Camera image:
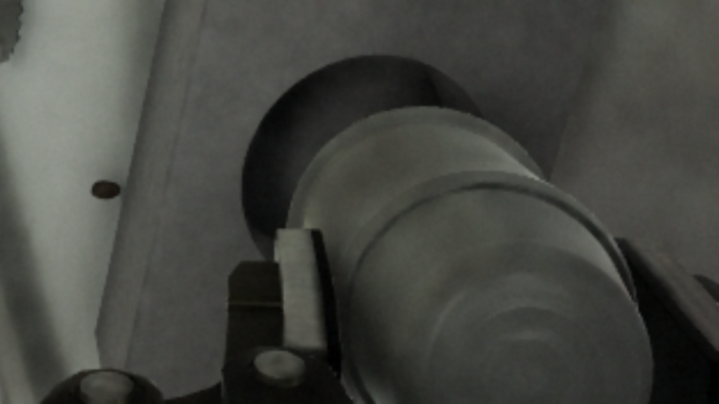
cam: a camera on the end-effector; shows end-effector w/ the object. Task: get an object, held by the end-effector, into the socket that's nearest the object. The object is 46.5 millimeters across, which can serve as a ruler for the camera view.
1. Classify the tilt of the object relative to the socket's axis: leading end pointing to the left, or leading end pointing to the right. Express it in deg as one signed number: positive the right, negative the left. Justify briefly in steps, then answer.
Leading end at (419, 237)
50 mm back along its center line: (485, 323)
If it were straight, that would be at (554, 383)
The difference has a component of 69.3 px to the left
At about 7.38 px/mm, that's 69.3 / 7.38 = 9.4 mm
Its rear end leans asin(9.4 / 50) = 11° that way, so its leading end points to the right
Answer: +11

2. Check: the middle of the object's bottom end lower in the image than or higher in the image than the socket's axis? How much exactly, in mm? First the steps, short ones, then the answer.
Leading end at (419, 237), socket at (369, 181)
Gap along the axis ≈ 13.6 mm
Pushed straight in, it lands at (393, 210)
Its miss has a component of 29.2 px toward the bottom of the picture
Scale that way ≈ 5.11 px/mm
Offset = 29.2 / 5.11 = 5.7 mm
Answer: 5.7 mm lower

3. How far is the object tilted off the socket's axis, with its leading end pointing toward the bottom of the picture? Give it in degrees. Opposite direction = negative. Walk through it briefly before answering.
Leading end at (419, 237)
50 mm back along its center line: (485, 323)
If it were straight, that would be at (554, 383)
The difference has a component of 58.0 px toward the top of the picture
At about 7.04 px/mm, that's 58.0 / 7.04 = 8.2 mm
Its rear end leans asin(8.2 / 50) = 9° that way, so its leading end points toward the bottom of the picture
Answer: +9
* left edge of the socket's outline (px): (241, 186)
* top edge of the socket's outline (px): (376, 54)
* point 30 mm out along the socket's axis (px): (428, 244)
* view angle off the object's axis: 16°
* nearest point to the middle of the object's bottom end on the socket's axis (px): (393, 207)
